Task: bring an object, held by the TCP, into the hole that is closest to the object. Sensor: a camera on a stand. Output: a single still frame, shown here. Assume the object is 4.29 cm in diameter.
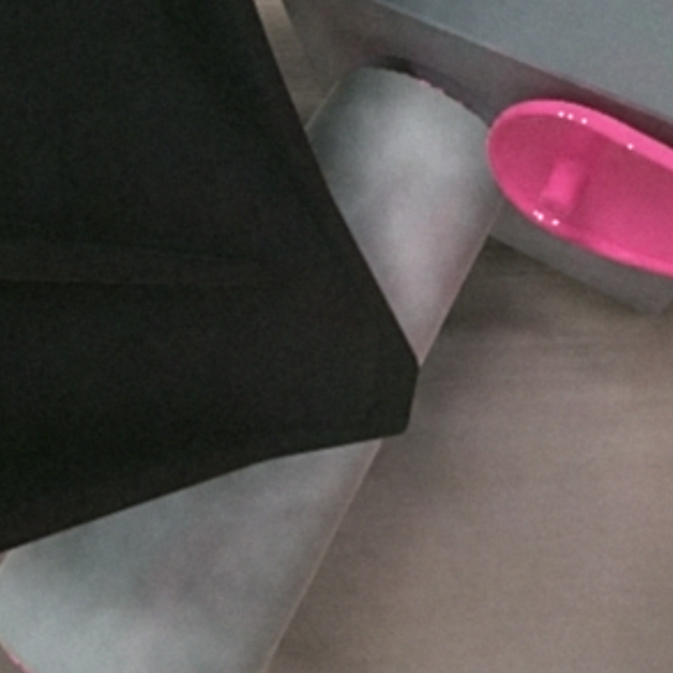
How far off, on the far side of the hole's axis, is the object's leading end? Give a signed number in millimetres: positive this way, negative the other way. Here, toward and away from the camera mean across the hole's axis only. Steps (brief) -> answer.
Leading end at [427, 131], hole at [438, 129]
Gap along the axis ≈ 1.4 mm
Pushed straight in, it lands at [430, 126]
Its miss has a component of 1.5 px further from the camera
Scale that way ≈ 1.9 px/mm
Offset = 1.5 / 1.9 = 0.8 mm
So: 0.8
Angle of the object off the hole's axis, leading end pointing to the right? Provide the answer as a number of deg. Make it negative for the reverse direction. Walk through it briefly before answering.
Leading end at [427, 131]
50 mm back along its center line: [299, 345]
If it were straight, that would be at [290, 340]
The difference has a component of 10.4 px to the right
At about 5.45 px/mm, that's 10.4 / 5.45 = 1.9 mm
Its back end leans asin(1.9 / 50) = 2° that way, so its leading end points to the left
So: -2
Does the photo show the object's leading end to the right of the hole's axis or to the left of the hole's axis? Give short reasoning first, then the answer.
Leading end at [427, 131], hole at [438, 129]
Gap along the axis ≈ 1.4 mm
Pushed straight in, it lands at [430, 126]
Its miss has a component of 8.8 px to the left
Scale that way ≈ 4.66 px/mm
Offset = 8.8 / 4.66 = 1.9 mm
So: Left
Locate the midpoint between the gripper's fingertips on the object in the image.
[335, 357]
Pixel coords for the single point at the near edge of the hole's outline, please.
[467, 87]
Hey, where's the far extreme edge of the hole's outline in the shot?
[417, 161]
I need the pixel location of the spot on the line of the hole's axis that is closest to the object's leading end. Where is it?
[435, 134]
